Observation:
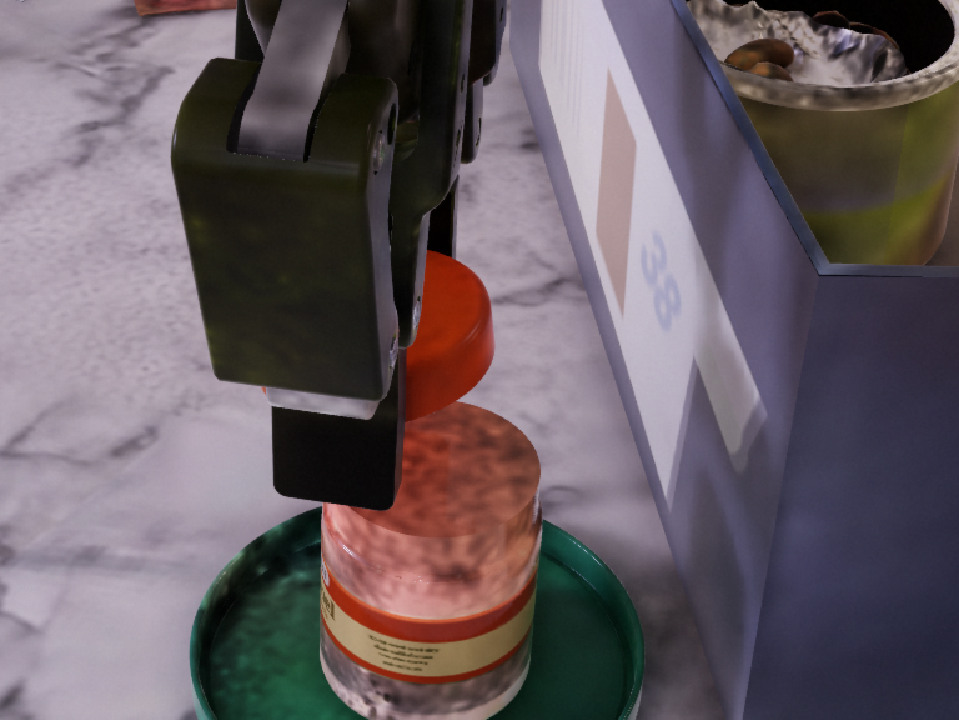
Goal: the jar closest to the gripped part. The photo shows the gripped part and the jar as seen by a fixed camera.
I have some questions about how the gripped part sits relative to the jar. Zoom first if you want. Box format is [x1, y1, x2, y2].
[120, 230, 610, 720]
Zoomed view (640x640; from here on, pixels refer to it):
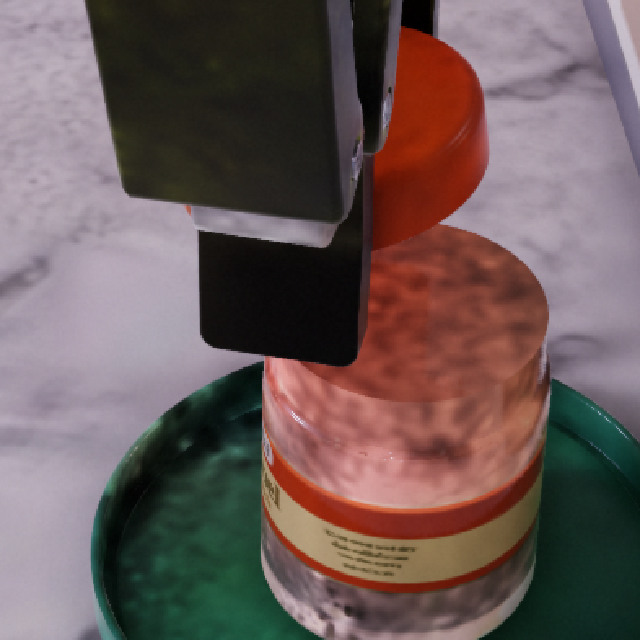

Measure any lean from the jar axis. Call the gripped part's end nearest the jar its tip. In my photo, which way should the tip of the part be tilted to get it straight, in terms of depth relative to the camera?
Away from the camera

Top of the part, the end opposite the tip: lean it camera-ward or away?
Camera-ward

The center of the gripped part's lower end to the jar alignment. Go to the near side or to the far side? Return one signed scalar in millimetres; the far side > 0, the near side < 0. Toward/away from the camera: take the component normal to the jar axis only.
0.6

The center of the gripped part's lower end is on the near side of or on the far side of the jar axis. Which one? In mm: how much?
0.6 mm to the near side

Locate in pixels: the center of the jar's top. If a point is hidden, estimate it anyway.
(411, 307)

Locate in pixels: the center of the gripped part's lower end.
(334, 165)

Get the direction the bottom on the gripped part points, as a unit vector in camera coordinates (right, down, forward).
[0.11, 0.81, 0.58]

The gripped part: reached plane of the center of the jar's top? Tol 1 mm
No

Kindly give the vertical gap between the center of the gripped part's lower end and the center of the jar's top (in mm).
25.8

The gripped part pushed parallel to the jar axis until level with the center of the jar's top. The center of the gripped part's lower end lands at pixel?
(332, 308)

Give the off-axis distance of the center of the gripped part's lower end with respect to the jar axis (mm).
11.3
